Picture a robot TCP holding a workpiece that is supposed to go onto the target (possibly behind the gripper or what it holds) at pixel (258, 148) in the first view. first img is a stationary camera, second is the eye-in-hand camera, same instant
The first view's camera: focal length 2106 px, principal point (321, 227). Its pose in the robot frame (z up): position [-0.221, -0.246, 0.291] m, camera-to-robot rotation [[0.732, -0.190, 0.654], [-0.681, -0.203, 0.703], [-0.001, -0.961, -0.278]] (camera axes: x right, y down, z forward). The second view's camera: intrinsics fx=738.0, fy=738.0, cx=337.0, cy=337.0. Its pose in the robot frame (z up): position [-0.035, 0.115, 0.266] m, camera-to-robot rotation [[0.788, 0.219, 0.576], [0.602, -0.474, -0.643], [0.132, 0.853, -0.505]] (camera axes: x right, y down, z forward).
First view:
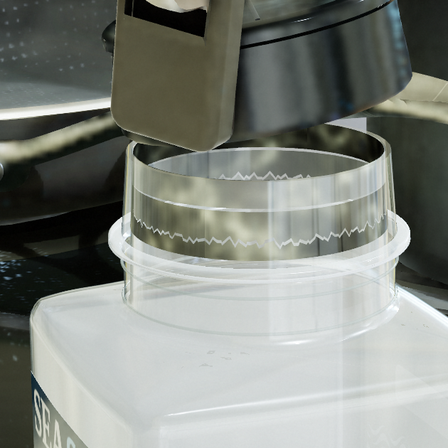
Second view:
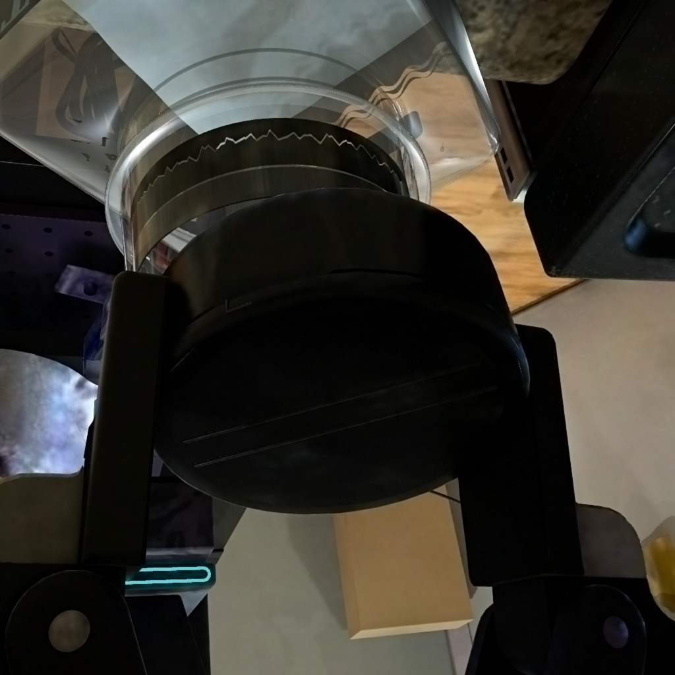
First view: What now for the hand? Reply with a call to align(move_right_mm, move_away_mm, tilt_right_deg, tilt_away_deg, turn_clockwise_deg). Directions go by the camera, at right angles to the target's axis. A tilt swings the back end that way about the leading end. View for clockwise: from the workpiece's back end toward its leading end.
align(-1.7, -6.5, 10, 0, 0)
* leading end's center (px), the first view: (267, 103)
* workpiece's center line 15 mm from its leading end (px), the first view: (251, 24)
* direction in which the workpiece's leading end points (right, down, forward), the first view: [0.18, 0.95, 0.27]
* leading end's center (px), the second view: (327, 324)
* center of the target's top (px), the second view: (281, 292)
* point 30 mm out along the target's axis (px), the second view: (301, 465)
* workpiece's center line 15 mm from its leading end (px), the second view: (337, 400)
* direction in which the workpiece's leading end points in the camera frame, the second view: [-0.10, -0.75, 0.65]
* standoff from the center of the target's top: 6.9 mm
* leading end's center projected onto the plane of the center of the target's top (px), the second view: (322, 288)
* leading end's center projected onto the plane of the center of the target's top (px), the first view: (267, 139)

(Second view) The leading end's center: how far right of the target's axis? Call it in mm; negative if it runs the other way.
+6.7

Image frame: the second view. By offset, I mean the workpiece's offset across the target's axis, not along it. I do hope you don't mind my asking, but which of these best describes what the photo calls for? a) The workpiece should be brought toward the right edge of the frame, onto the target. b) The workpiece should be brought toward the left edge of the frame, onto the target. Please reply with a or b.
b

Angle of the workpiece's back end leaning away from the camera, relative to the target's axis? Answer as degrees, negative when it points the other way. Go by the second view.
-10
